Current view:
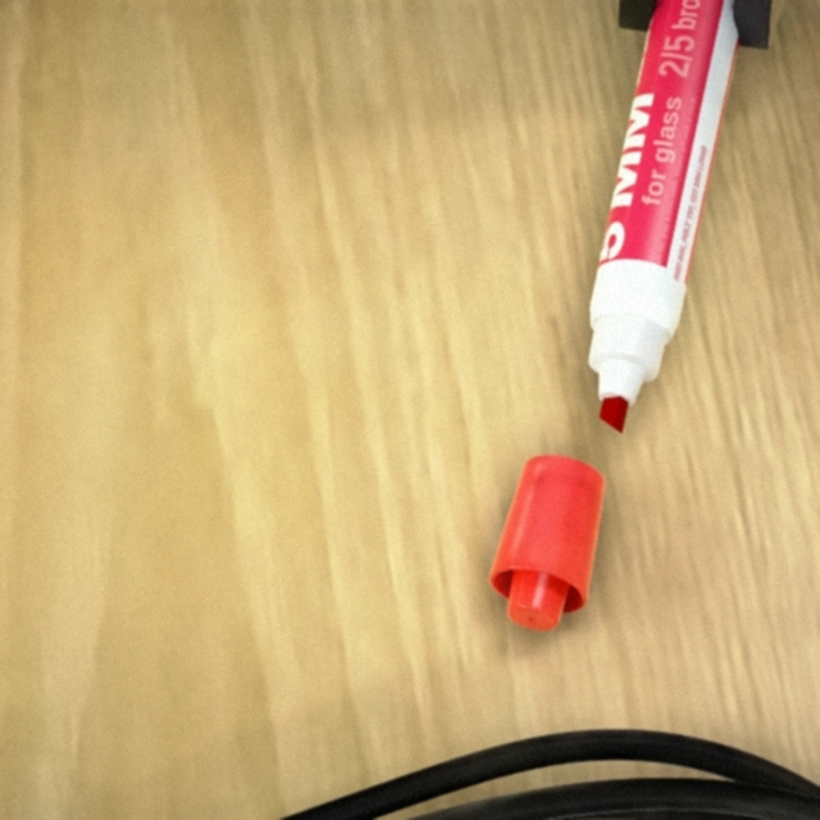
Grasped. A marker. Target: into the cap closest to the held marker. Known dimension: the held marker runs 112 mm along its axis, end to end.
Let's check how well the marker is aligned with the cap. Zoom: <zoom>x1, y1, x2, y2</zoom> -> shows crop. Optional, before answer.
<zoom>470, 270, 770, 570</zoom>
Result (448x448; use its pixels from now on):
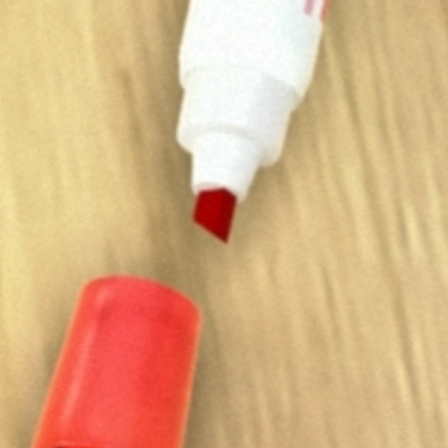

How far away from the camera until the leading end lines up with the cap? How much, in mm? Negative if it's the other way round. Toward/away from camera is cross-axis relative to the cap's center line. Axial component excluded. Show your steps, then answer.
Leading end at (212, 241), cap at (141, 304)
Gap along the axis ≈ 6.4 mm
Pushed straight in, it lands at (202, 289)
Its miss has a component of 28.7 px closer to the camera
Scale that way ≈ 3.45 px/mm
Offset = 28.7 / 3.45 = 8.3 mm
Answer: 8.3

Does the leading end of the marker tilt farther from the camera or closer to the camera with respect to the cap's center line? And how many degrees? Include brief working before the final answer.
Leading end at (212, 241)
30 mm back along its center line: (259, 21)
If it were straight, that would be at (260, 27)
The difference has a component of 6.6 px closer to the camera
At about 3.95 px/mm, that's 6.6 / 3.95 = 1.7 mm
Its back end leans asin(1.7 / 30) = 3° that way, so its leading end points farther from the camera
Answer: farther, 3 deg

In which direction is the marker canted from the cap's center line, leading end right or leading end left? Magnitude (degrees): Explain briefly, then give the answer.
Leading end at (212, 241)
30 mm back along its center line: (259, 21)
If it were straight, that would be at (260, 27)
The difference has a component of 1.8 px left
At about 8.13 px/mm, that's 1.8 / 8.13 = 0.2 mm
Its back end leans asin(0.2 / 30) = 0° that way
Answer: 0 deg
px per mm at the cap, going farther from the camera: 3.4
